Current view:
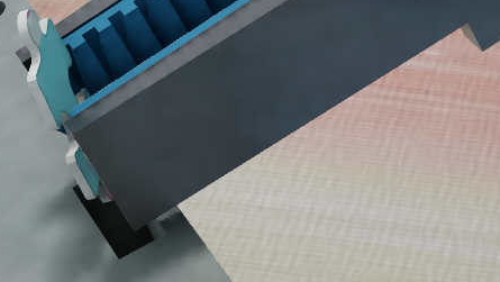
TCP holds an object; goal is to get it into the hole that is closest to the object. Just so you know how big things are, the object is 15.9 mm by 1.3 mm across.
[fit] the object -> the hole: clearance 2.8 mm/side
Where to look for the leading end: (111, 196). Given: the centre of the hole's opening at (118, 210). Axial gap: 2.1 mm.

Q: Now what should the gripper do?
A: Twist the object 24° anticlockwise, as seen from its tail end. Then guide it straight in.

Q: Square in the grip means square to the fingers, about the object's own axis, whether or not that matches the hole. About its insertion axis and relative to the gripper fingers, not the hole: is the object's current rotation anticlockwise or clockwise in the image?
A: clockwise

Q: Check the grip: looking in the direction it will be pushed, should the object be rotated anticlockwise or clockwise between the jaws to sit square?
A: It should be rotated anticlockwise between the jaws.
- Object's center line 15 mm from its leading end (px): (66, 105)
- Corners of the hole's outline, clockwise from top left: (71, 187), (117, 163), (166, 233), (119, 259)
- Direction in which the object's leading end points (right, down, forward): [0.36, 0.79, 0.50]
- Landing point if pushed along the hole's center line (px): (117, 208)
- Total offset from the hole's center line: 0 mm
